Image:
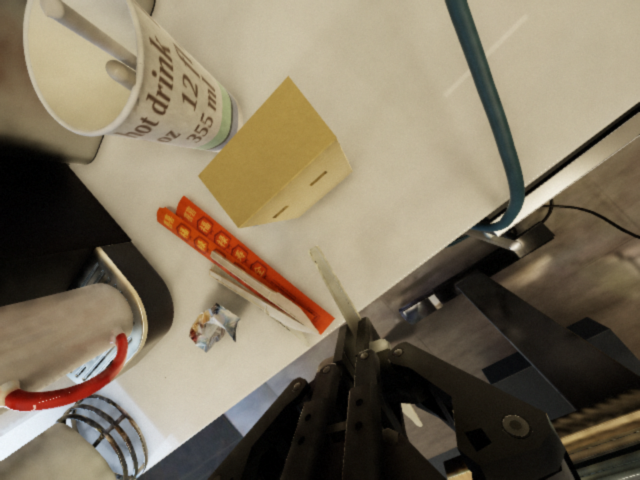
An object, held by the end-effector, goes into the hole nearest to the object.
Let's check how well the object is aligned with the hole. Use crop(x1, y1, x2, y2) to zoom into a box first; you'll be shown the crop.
crop(240, 180, 360, 300)
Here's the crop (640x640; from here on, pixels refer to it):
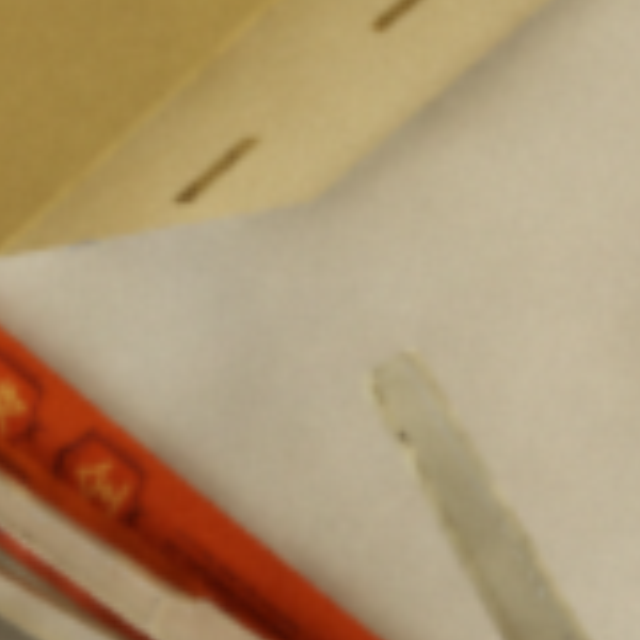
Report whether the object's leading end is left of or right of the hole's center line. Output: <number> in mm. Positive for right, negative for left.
2
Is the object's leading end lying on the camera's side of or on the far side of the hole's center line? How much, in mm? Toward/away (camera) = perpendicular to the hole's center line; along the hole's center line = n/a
Hard to tell from this view: somewhere between 2 mm to the camera's side and 12 mm to the far side. I'd look again from closer, or from another side.
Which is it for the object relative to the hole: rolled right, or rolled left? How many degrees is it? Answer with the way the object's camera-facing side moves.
Can't tell exactly from this view: probably between 18.0° left and 17.0° right. A closer look or another angle would help.
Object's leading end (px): (386, 361)
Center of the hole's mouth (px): (216, 170)
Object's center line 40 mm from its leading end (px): (530, 615)
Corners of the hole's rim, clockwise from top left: (167, 205), (244, 136), (265, 136), (190, 202)
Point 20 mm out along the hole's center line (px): (308, 288)
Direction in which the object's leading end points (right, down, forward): [-0.50, -0.87, 0.01]
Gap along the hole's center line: 34 mm
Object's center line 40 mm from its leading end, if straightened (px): (565, 592)
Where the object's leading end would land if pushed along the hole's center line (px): (234, 166)
